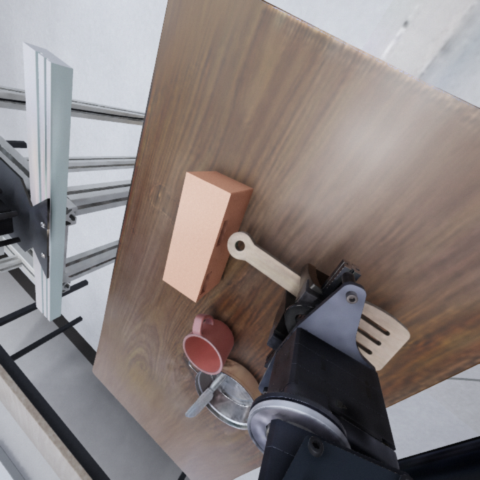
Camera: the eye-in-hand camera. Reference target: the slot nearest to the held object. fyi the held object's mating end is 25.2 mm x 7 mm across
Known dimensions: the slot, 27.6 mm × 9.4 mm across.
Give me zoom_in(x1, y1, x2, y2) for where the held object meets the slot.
zoom_in(190, 190, 320, 320)
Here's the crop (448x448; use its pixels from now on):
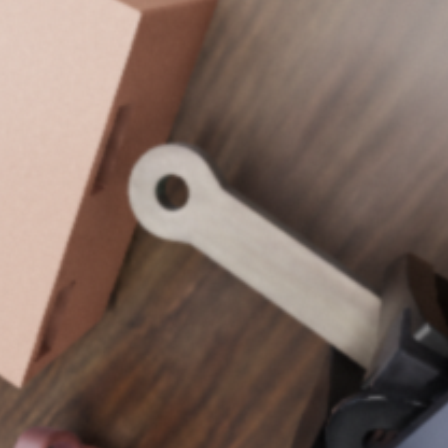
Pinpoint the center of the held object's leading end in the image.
(139, 165)
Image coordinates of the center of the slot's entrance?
(112, 149)
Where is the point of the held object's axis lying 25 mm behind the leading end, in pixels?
(214, 217)
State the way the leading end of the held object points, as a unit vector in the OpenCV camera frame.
[-0.79, -0.54, 0.29]
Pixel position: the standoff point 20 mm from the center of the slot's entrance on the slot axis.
(175, 184)
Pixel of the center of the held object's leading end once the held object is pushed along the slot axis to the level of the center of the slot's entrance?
(116, 152)
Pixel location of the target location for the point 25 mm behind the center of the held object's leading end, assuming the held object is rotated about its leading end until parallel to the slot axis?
(219, 209)
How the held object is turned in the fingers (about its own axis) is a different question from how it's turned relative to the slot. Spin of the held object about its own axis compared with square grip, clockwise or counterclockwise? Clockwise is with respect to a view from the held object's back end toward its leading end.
clockwise
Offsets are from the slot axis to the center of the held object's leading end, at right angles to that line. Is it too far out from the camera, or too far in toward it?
Too far out from the camera, 3.9 mm.
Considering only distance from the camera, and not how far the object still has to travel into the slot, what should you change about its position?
Move it closer to the camera
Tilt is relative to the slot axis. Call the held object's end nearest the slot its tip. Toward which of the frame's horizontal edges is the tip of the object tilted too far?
Toward the top edge
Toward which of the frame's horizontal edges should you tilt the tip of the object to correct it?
Toward the bottom edge
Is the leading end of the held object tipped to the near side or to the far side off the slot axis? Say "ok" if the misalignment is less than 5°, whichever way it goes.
ok
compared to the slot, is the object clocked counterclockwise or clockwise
clockwise
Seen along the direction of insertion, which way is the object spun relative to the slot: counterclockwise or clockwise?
It's spun clockwise.
